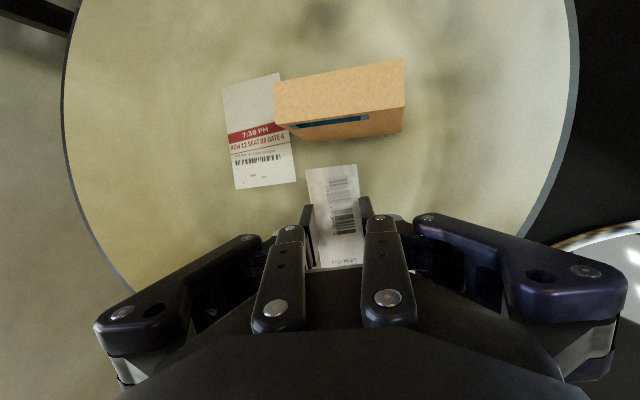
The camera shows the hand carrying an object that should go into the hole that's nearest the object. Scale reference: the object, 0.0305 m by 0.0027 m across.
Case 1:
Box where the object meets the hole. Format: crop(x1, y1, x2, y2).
crop(210, 80, 420, 290)
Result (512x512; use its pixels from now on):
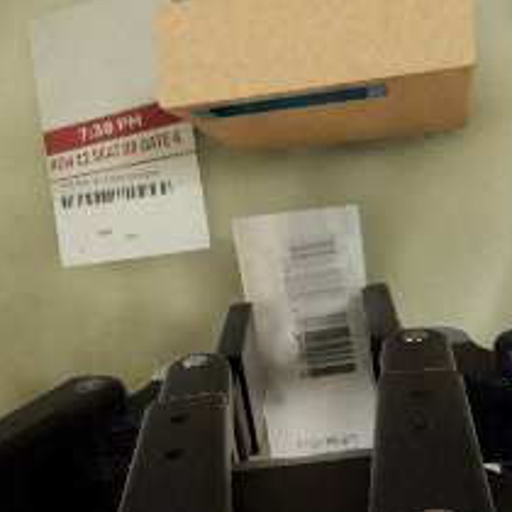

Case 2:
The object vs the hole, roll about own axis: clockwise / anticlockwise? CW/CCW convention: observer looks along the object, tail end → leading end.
clockwise

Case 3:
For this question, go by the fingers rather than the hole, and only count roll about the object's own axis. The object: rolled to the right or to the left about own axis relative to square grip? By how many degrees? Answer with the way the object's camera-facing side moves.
2 degrees left

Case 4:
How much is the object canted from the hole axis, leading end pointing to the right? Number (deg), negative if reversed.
-4

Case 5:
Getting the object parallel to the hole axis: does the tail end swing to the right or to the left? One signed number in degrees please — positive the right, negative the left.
-4

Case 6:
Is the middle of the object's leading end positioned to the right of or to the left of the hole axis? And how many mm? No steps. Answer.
0.1 mm right

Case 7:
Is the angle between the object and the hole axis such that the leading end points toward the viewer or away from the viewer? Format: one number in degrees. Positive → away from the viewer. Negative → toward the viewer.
-6

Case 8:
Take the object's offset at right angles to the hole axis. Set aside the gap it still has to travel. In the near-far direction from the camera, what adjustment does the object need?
Move it nearer the camera.

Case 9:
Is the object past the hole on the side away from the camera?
Yes
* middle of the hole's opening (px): (287, 103)
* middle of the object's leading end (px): (294, 210)
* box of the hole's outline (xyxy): [205, 86, 371, 117]
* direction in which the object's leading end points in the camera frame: [-0.13, -0.98, -0.12]
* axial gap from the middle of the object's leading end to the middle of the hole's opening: 23.0 mm
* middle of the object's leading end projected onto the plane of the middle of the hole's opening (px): (288, 114)
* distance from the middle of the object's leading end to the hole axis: 9.8 mm
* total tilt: 7 degrees
